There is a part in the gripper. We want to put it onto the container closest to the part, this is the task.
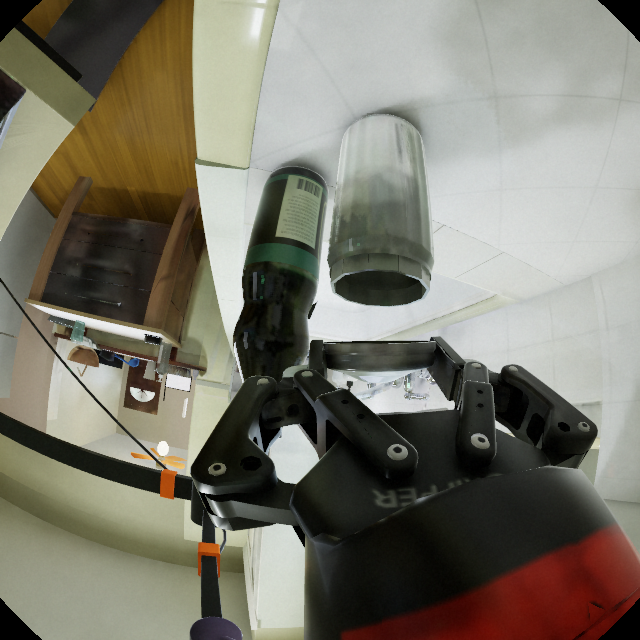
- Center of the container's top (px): x=379, y=291
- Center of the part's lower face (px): x=377, y=341
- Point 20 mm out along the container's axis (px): x=377, y=323
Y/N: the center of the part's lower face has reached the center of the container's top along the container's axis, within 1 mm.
No
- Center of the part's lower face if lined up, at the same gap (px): x=376, y=341
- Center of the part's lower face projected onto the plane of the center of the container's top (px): x=380, y=291
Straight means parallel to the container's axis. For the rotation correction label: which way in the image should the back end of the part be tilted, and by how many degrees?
Left, 5°
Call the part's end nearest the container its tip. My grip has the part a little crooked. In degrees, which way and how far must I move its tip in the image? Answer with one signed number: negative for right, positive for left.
-5°
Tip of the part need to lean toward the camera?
No
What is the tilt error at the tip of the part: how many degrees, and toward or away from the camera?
13° toward the camera
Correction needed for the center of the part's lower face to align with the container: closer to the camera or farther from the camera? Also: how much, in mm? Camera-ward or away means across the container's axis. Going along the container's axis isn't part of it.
0 mm
